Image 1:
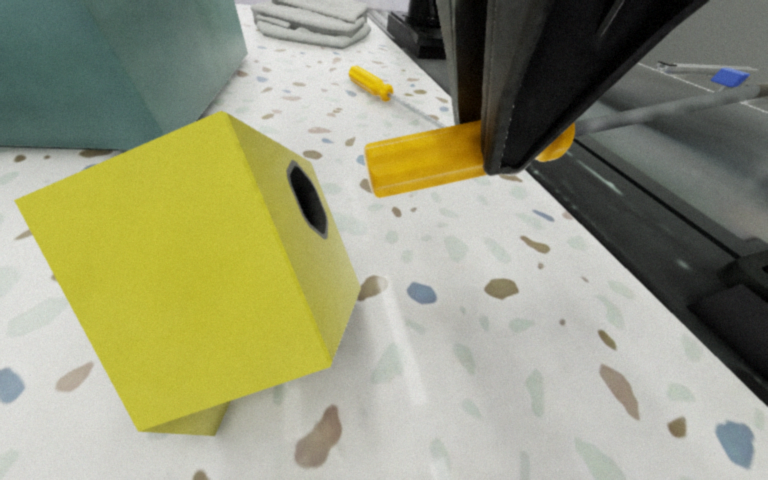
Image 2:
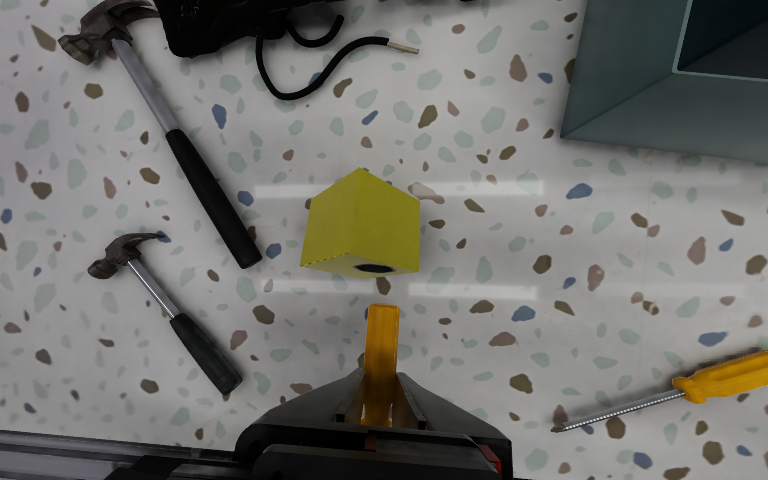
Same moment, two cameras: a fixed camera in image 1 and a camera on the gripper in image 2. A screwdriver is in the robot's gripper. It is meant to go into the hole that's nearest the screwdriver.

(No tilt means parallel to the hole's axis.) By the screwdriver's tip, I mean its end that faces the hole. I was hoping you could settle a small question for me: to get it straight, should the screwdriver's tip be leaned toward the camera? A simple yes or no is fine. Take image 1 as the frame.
No
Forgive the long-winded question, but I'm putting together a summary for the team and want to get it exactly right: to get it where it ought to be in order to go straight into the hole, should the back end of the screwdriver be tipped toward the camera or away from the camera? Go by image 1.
Toward
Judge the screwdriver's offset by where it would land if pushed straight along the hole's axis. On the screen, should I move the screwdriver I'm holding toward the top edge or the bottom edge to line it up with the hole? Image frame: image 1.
bottom
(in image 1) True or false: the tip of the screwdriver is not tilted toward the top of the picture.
False
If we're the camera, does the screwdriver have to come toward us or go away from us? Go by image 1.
toward us
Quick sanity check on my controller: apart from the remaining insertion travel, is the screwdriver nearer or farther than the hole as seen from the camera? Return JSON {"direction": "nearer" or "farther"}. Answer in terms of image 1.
{"direction": "farther"}
